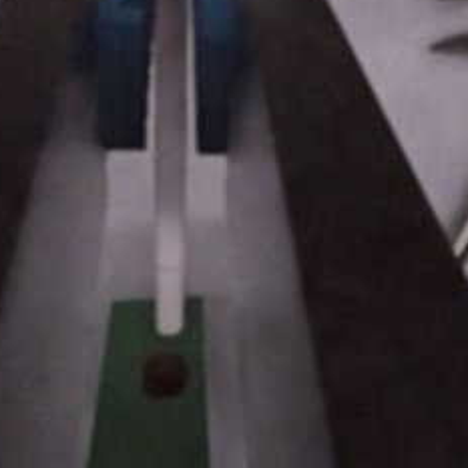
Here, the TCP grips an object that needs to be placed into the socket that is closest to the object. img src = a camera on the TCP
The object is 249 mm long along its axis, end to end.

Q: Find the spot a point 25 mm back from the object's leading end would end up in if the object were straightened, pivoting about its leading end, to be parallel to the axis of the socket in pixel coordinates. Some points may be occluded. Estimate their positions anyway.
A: [163, 243]

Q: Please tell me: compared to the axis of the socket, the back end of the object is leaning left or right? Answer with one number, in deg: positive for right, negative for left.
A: 3

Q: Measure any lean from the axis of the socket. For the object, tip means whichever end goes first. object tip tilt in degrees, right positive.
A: -3

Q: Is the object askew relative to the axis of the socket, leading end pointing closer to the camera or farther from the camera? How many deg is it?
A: 11° farther

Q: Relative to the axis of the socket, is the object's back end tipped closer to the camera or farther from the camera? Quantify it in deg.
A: 11° closer

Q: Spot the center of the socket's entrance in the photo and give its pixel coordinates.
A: [165, 374]

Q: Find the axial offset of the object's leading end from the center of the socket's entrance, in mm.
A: 20.0

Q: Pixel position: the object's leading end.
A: [169, 322]

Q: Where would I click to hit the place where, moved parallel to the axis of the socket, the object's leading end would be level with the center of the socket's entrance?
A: [173, 380]

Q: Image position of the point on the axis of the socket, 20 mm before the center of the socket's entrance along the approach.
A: [160, 317]

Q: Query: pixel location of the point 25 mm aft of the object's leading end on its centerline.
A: [169, 260]
